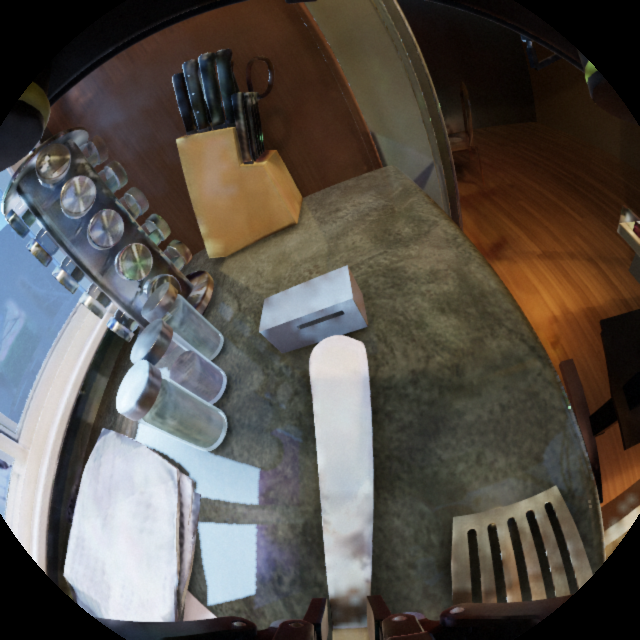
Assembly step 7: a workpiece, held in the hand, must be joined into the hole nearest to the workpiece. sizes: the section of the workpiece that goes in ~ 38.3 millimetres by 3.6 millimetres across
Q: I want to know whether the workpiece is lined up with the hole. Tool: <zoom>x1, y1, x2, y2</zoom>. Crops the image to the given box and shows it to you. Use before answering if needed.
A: <zoom>170, 250, 440, 520</zoom>
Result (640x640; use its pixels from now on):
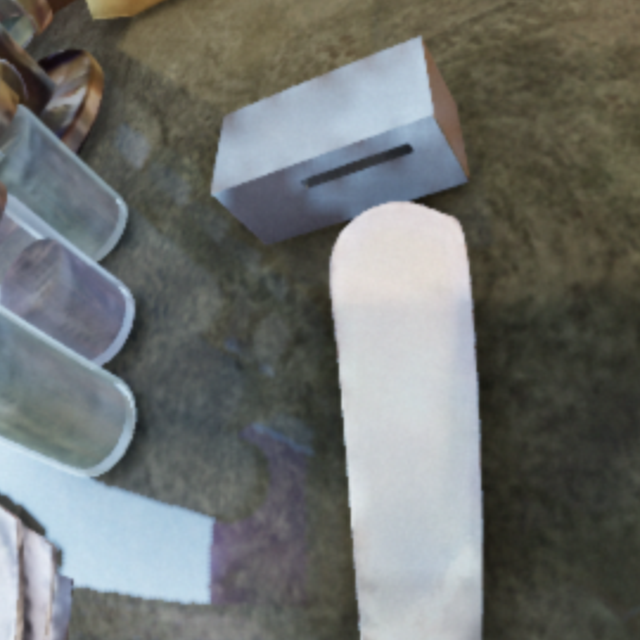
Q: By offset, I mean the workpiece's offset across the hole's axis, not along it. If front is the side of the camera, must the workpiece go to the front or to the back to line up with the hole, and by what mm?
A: To the back, 2.9 mm.
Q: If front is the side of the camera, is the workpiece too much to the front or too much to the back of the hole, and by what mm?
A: Too much to the front, 2.9 mm.
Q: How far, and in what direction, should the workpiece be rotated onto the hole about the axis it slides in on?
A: 21 degrees counterclockwise
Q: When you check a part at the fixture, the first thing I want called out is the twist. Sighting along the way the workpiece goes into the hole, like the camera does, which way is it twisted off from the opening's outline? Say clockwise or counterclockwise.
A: clockwise
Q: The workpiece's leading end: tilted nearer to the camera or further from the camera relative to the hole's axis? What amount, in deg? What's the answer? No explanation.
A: Further, 1 deg
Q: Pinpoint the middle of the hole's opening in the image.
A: [355, 166]
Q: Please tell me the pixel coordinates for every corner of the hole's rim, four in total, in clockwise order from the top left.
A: [298, 180], [409, 142], [415, 151], [306, 189]
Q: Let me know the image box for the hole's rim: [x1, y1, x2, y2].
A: [298, 142, 415, 189]
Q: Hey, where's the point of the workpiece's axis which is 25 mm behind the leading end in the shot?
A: [400, 275]
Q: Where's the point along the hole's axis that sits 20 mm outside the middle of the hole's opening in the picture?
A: [356, 216]
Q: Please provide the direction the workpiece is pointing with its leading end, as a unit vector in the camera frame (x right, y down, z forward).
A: [-0.02, -0.73, 0.68]
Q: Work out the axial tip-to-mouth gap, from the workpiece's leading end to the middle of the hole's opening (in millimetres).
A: 18.6 mm
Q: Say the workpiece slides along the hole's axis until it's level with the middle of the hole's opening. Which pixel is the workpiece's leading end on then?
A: [391, 158]
